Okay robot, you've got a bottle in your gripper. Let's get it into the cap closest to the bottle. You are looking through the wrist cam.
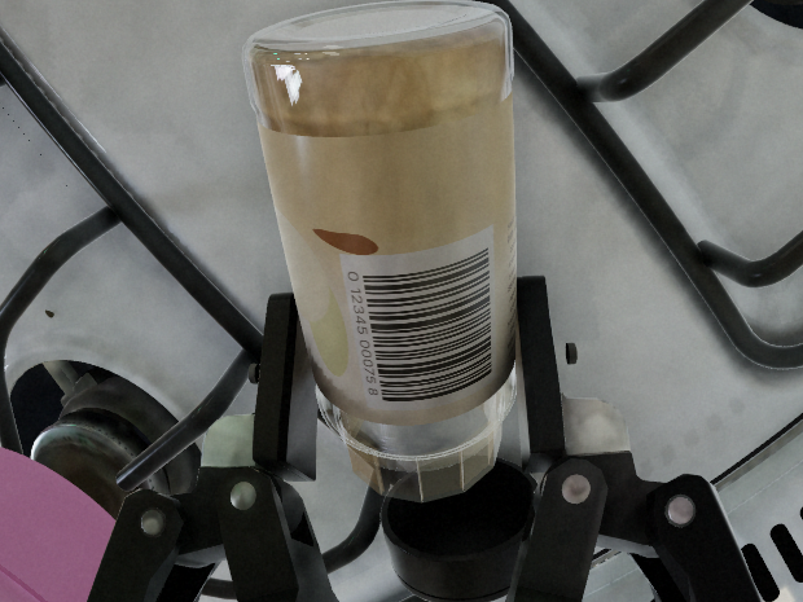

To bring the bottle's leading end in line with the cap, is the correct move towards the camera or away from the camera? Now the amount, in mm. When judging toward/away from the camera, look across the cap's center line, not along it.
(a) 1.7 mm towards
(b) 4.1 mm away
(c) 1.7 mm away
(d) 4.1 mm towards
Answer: c
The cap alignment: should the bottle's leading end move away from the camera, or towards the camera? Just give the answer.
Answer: Away
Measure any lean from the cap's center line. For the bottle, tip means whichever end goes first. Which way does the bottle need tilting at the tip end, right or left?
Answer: Right
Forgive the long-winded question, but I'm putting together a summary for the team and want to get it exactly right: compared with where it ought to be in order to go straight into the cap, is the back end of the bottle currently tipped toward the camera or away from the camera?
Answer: Toward
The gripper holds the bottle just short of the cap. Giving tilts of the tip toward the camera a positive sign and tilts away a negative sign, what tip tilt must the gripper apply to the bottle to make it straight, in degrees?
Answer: +12°
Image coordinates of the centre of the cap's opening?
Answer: [460, 503]
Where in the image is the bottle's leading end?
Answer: [423, 441]
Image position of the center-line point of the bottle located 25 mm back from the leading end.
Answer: [415, 365]
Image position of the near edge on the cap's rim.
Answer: [470, 554]
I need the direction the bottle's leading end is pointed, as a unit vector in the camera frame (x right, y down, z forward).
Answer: [0.11, 0.87, 0.49]
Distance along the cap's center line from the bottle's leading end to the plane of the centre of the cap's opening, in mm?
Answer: 23.9 mm
